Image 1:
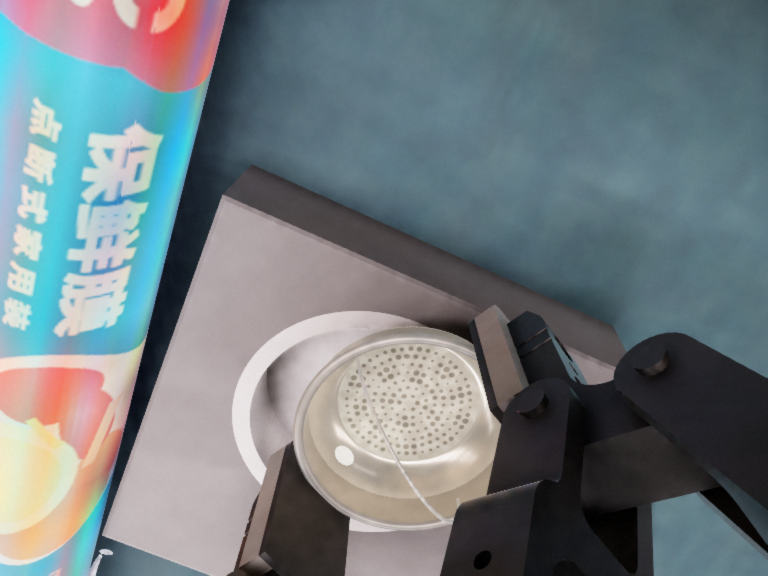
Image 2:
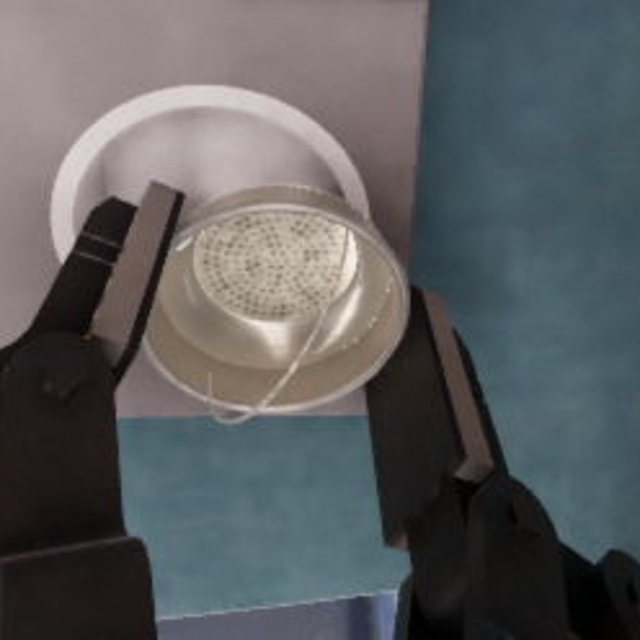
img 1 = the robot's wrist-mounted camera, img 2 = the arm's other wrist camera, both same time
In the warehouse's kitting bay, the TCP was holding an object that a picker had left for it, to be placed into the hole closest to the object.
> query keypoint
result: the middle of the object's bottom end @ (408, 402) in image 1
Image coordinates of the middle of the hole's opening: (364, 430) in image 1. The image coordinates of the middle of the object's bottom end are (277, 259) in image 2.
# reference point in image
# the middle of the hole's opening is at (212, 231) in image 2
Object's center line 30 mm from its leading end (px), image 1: (414, 486)
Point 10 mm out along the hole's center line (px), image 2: (203, 263)
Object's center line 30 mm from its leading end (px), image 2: (271, 391)
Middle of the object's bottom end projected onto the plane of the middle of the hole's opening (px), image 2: (277, 255)
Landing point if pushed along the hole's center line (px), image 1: (409, 398)

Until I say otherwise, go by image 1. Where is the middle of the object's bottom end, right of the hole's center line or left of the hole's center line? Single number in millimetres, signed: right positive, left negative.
+10

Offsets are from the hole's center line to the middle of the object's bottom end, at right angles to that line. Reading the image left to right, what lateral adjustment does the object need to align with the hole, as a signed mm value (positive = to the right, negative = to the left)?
-10 mm

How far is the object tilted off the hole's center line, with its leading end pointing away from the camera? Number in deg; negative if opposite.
+2

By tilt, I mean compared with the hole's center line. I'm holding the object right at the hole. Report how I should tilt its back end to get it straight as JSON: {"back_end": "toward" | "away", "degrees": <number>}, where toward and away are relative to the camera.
{"back_end": "away", "degrees": 2}

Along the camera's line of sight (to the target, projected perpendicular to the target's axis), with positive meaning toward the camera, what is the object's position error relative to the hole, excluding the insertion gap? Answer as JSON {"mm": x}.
{"mm": 11}

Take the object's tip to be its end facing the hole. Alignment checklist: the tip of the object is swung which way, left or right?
left

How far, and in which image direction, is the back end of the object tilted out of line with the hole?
4° to the right

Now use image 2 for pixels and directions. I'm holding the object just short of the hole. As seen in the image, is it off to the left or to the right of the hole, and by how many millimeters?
To the right, 14 mm

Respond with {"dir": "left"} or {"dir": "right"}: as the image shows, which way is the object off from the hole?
{"dir": "right"}

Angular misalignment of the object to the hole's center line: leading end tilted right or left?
Left

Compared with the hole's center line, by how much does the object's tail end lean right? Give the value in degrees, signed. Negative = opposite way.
+3
